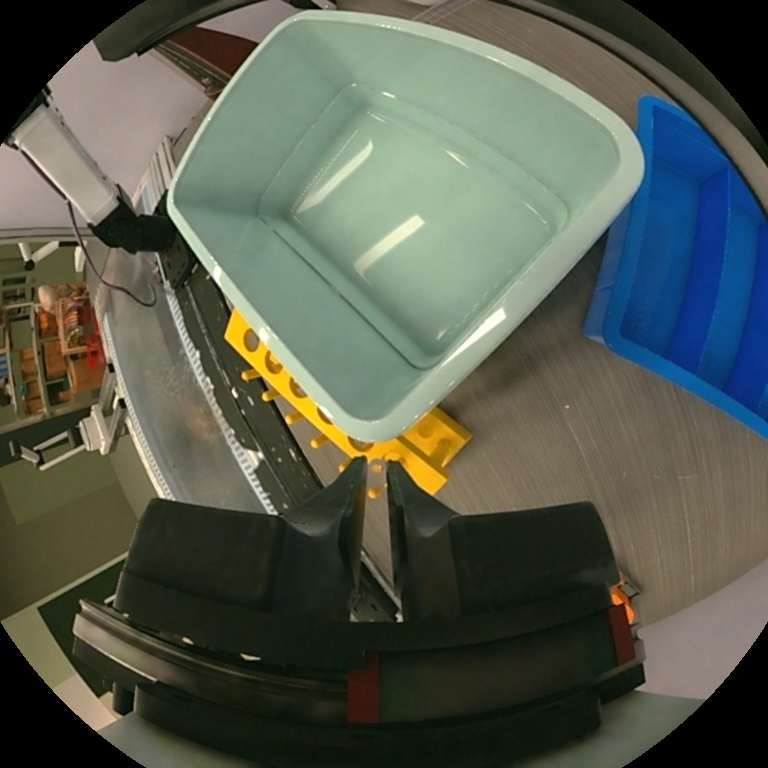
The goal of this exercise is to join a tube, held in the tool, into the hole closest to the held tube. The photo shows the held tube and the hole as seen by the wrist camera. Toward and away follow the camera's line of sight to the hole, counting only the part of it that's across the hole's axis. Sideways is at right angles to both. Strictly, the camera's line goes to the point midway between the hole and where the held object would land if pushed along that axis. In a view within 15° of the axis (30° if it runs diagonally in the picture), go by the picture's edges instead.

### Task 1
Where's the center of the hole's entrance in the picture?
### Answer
(394, 466)
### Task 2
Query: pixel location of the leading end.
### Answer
(377, 466)
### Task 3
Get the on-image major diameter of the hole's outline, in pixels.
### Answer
30
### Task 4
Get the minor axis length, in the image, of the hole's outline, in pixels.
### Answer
25
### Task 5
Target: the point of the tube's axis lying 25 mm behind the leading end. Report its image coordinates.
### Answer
(376, 468)
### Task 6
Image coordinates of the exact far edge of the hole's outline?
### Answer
(385, 475)
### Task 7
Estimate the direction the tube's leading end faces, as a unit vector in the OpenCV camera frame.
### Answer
[-0.02, 0.20, 0.98]
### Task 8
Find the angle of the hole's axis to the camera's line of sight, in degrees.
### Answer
35
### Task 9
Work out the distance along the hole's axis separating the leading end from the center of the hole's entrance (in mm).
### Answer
7.3
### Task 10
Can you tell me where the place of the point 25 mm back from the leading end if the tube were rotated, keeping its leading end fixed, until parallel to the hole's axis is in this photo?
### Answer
(360, 482)
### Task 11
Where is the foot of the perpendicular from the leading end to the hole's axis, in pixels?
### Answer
(390, 471)
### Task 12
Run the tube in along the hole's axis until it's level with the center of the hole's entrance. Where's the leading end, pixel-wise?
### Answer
(381, 461)
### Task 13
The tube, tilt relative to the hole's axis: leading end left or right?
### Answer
Left
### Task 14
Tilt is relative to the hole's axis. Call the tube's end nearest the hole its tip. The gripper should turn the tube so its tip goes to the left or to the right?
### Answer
So the tip goes to the right.
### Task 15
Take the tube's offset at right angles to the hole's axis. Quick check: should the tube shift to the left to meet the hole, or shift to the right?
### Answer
It should shift to the right.
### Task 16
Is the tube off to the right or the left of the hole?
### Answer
It's off to the left.
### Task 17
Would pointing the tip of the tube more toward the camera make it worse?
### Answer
No
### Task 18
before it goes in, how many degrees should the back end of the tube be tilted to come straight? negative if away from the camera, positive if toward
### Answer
-34°
